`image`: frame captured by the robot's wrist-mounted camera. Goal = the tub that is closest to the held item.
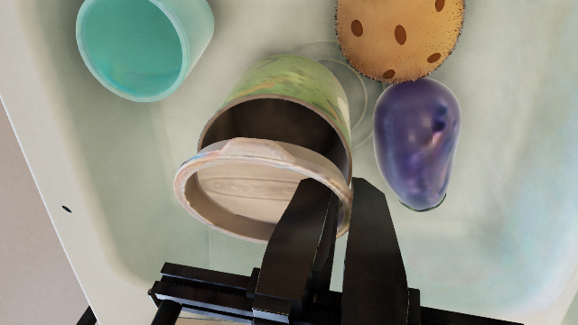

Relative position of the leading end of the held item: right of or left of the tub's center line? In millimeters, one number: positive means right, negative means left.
0.2

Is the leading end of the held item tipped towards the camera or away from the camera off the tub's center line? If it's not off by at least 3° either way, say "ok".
towards
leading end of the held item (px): [268, 184]
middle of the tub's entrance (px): [273, 168]
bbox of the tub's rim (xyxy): [200, 97, 348, 226]
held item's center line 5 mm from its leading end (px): [266, 196]
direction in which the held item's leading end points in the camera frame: [0.15, -0.81, 0.57]
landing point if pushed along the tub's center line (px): [274, 165]
